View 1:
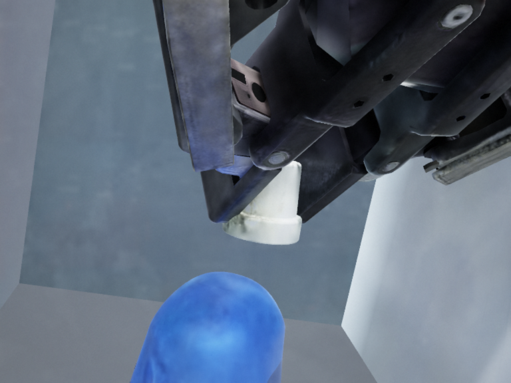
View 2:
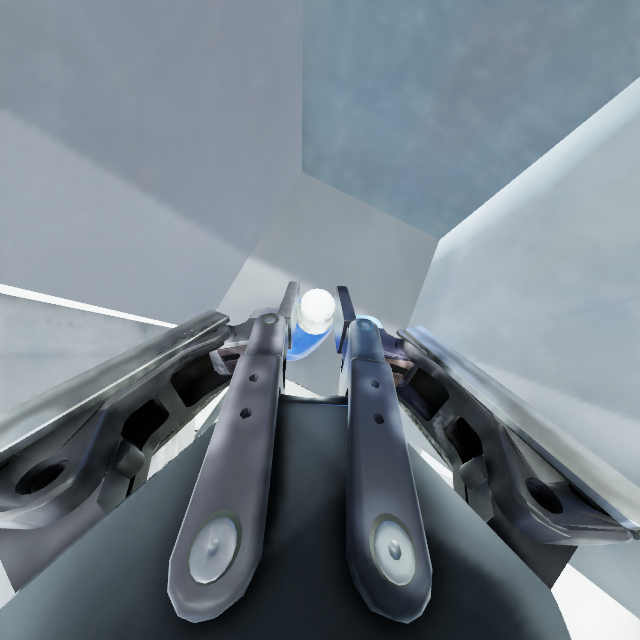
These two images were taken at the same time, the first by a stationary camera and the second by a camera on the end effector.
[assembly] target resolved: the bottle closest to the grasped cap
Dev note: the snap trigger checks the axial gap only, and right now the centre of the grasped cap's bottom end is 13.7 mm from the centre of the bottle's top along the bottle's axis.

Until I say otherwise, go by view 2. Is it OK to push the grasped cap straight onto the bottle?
Not yet. Swing the grasped cap's top 3° toward the bottom of the picture, pivoting on its bottom. Move the grasped cap 1.14 cm to the left and 0.31 cm toward the bottom of the picture. Then push it straight on.
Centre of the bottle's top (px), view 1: (227, 277)
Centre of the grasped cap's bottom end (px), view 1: (260, 234)
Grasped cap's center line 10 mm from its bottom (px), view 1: (264, 204)
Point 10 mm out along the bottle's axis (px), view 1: (233, 247)
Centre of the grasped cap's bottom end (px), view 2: (315, 315)
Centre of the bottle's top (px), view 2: (298, 323)
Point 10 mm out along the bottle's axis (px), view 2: (298, 321)
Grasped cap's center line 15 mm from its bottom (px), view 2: (316, 309)
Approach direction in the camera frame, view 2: [-0.10, 0.18, 0.98]
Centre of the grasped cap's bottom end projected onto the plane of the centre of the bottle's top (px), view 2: (314, 319)
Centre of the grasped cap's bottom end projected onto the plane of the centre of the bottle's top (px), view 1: (252, 273)
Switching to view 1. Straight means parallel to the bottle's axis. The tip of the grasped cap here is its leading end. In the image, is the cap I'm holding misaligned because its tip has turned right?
Yes
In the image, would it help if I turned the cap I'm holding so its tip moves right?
No
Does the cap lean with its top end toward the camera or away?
away
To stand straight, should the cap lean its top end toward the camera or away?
toward
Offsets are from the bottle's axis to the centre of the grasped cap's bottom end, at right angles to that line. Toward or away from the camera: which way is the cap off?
Away from the camera
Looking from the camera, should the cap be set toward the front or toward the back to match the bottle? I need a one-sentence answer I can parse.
It should be set toward the front.
